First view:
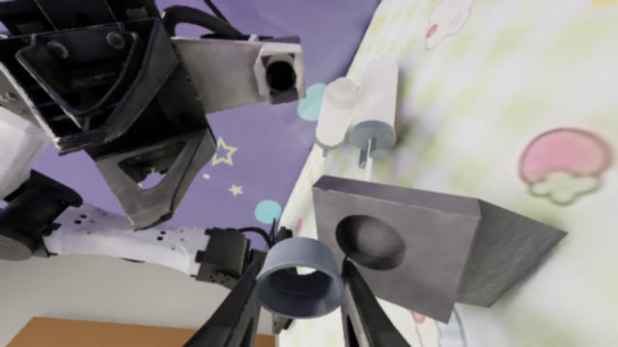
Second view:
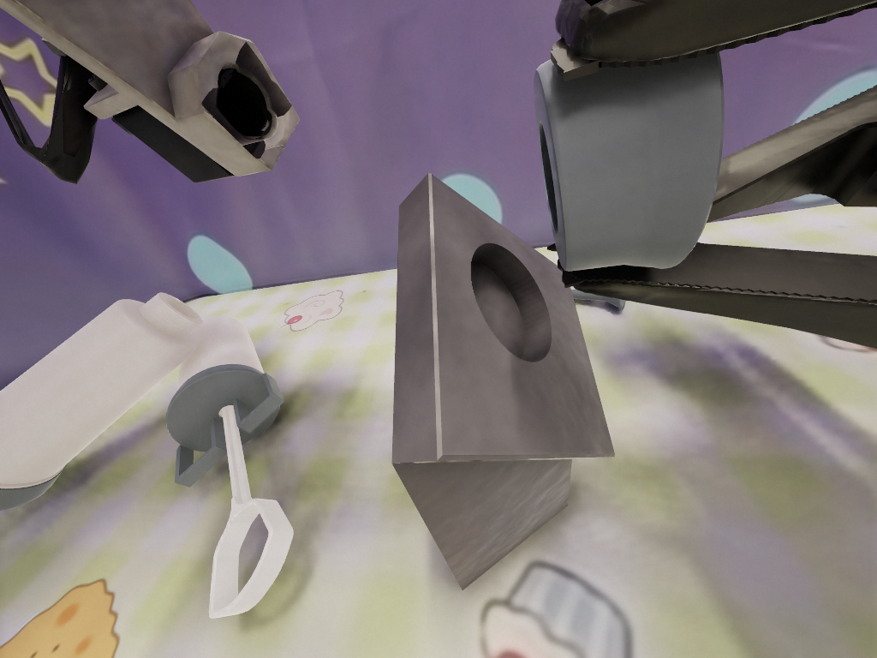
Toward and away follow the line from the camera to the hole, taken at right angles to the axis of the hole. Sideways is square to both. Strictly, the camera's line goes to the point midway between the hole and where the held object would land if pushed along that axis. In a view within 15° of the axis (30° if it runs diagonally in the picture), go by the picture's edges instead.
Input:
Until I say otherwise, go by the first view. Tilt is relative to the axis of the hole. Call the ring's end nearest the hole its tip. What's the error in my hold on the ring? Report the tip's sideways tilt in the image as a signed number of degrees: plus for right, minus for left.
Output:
-26°
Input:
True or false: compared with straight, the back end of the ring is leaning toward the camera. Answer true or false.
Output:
true
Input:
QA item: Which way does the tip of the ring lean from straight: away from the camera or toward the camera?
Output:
The tip leans 8° away from the camera.
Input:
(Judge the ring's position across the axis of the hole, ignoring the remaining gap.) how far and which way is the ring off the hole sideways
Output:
22.8 mm left
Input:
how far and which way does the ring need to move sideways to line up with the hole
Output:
22.8 mm right
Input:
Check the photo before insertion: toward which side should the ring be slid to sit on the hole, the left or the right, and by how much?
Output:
The right, 22.8 mm
